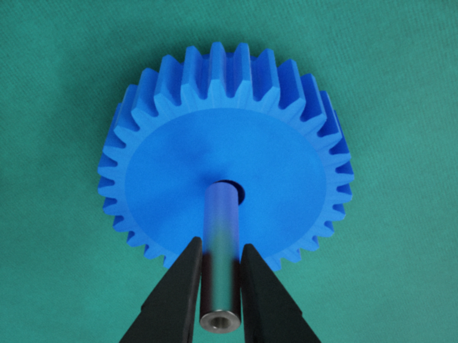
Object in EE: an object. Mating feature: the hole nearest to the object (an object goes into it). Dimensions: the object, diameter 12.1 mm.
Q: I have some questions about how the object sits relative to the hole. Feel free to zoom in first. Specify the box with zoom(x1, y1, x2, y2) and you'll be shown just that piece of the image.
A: zoom(150, 90, 320, 260)
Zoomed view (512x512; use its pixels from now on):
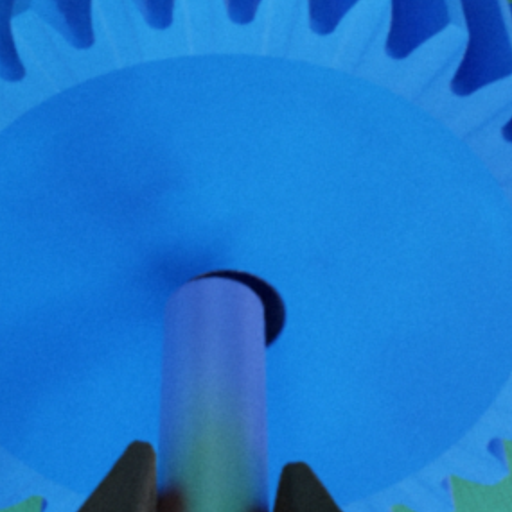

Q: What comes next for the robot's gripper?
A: Swing the object's rear end 4.4° closer to the camera, pivoting on its leading end. Move the object 2 mm right and 6 mm farther from the camera. Then guide it straight in.
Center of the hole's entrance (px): [227, 316]
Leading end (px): [214, 311]
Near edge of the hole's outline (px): [227, 273]
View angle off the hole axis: 39.8°
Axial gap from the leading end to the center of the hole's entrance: 7 mm
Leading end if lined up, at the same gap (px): [227, 351]
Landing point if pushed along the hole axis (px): [214, 276]
